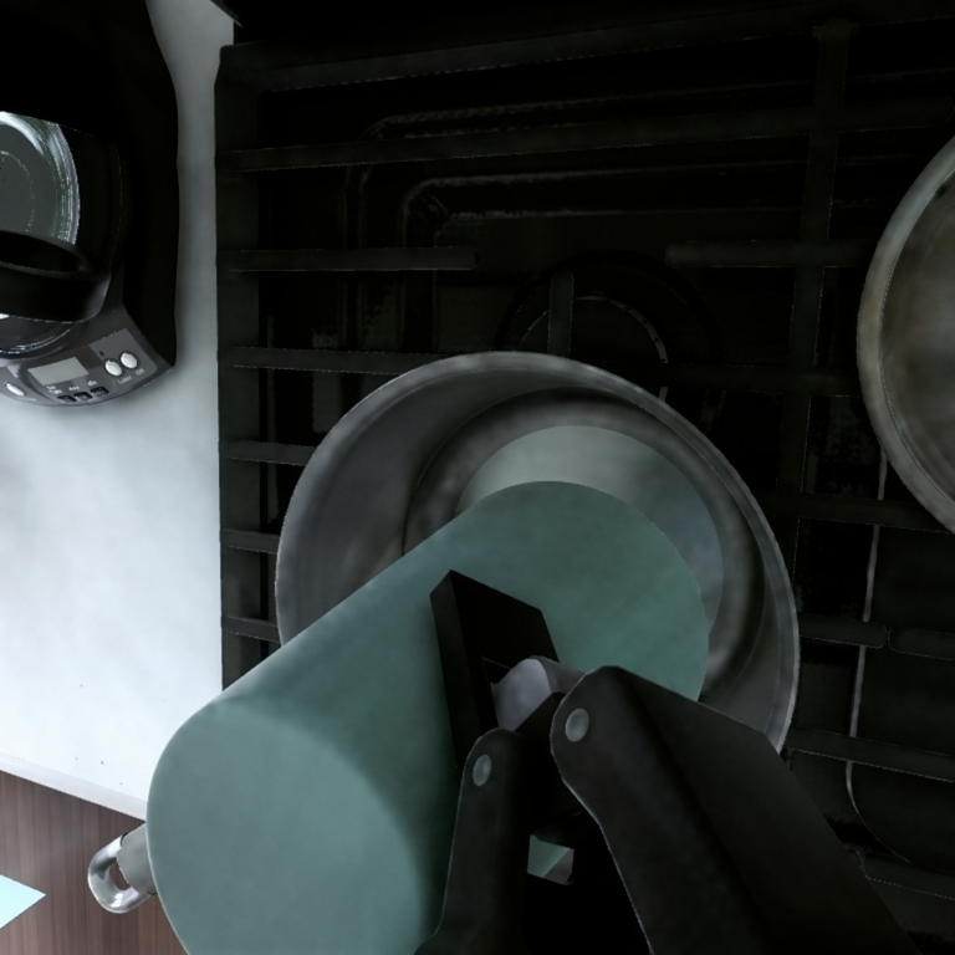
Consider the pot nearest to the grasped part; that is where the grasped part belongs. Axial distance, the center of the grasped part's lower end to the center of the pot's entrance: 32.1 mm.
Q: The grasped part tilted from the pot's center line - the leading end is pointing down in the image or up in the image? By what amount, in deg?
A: Down, 1°
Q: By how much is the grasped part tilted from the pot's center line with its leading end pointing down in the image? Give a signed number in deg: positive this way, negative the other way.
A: +1
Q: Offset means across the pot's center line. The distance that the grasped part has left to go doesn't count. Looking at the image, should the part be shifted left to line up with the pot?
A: Yes
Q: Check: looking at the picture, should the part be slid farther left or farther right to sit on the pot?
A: Farther left
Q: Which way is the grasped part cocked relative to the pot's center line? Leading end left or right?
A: Right
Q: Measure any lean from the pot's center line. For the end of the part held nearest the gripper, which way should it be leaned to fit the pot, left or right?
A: right
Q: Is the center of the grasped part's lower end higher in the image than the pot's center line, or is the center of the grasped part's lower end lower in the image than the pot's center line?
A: Higher
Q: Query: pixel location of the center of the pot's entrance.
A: x=501, y=627
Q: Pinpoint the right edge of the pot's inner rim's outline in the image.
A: x=786, y=666
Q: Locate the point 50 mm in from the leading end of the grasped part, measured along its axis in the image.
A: x=489, y=687
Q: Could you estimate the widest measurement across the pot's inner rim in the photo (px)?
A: 542 px
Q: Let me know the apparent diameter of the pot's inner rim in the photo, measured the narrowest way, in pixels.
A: 476 px
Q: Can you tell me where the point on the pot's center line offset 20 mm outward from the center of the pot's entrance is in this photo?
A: x=480, y=646
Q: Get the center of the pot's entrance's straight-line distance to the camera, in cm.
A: 28.5 cm
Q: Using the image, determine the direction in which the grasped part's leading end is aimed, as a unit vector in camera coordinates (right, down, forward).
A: [0.41, -0.12, 0.90]
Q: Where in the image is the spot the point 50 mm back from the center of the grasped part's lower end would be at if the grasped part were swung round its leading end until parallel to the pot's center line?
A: x=495, y=692
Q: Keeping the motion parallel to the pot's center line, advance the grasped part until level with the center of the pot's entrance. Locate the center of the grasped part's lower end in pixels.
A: x=584, y=598
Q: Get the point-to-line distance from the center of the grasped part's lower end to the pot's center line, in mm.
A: 33 mm
